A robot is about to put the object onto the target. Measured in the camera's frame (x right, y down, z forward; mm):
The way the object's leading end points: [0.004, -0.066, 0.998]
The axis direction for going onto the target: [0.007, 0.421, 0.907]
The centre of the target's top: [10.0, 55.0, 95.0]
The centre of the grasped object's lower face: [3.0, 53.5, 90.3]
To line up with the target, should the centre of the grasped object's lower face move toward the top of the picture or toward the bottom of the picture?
up
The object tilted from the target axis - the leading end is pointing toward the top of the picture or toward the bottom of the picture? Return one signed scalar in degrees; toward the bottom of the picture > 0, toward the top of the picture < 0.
-29
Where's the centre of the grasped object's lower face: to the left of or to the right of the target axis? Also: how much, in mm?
left, 7 mm
